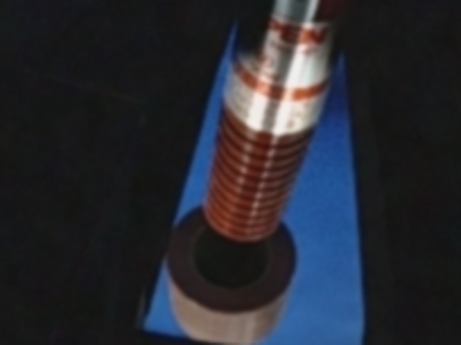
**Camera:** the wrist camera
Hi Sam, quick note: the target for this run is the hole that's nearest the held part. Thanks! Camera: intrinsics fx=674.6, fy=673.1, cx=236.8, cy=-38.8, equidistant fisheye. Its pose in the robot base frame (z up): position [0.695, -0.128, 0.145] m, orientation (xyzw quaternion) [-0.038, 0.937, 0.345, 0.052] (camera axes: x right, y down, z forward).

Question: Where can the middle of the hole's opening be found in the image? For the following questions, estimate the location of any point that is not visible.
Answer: [231, 253]

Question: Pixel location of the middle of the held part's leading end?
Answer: [243, 208]

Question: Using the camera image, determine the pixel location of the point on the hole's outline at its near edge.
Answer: [228, 287]

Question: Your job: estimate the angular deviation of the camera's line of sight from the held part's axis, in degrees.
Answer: 31.3°

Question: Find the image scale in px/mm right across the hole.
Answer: 4.1

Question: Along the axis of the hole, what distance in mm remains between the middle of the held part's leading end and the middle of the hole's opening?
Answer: 24 mm

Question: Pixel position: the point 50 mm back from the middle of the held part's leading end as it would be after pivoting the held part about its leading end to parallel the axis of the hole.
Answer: [256, 55]

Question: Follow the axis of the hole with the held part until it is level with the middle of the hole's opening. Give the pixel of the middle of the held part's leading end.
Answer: [238, 254]

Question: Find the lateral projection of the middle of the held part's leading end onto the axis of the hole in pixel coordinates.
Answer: [234, 207]

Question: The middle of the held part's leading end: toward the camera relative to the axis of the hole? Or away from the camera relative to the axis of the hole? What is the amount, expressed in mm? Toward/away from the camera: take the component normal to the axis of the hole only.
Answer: 0 mm

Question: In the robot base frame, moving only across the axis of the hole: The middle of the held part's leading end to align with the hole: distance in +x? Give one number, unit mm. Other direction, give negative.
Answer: +2

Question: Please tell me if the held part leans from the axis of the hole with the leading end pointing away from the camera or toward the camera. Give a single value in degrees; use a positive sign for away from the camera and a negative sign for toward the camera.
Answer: -2.2

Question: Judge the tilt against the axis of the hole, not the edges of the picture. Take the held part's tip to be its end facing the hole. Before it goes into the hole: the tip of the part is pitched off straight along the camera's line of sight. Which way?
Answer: Toward the lens

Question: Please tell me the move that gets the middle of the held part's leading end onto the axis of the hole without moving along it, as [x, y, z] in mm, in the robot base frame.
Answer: [1.9, 0.0, 0.0]

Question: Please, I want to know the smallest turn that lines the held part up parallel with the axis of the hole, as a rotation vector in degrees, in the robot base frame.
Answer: [-2, 0, 5]

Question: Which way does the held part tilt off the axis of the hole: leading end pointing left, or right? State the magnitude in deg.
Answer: left, 5.4°

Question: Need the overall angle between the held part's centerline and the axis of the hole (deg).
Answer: 5.8°
